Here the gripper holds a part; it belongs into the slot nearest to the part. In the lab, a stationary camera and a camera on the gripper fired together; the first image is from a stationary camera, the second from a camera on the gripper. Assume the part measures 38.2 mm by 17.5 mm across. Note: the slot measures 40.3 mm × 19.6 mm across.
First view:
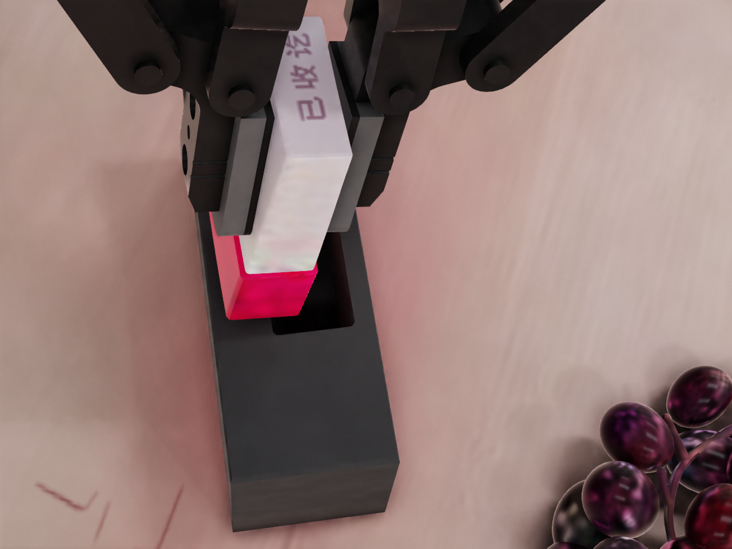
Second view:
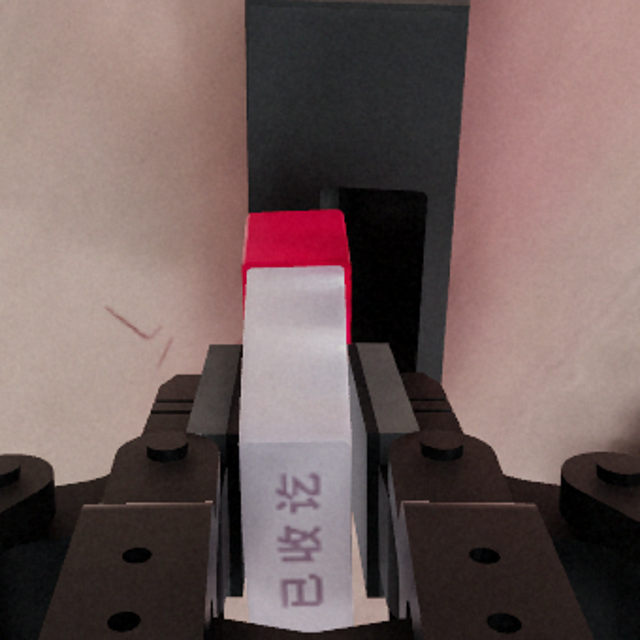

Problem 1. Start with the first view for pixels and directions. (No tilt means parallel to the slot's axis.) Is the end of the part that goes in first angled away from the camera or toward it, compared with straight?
toward
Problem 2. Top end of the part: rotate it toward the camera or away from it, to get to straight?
Toward
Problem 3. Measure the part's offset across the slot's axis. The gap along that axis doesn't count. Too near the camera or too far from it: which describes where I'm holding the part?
Too near the camera.
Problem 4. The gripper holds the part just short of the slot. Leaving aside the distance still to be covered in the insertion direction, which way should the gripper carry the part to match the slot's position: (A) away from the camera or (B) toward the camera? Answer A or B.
A
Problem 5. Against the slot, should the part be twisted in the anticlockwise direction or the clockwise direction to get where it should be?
clockwise
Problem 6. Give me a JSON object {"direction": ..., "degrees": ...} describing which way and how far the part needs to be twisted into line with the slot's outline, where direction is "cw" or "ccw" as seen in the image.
{"direction": "cw", "degrees": 2}
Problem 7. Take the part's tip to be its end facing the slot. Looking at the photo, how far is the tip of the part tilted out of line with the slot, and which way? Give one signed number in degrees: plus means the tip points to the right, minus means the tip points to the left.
-10°
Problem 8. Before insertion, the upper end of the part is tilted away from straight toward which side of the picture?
Right
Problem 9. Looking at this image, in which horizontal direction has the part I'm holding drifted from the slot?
To the left.
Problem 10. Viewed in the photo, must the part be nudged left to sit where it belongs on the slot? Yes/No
No
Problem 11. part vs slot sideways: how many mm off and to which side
12.4 mm, left
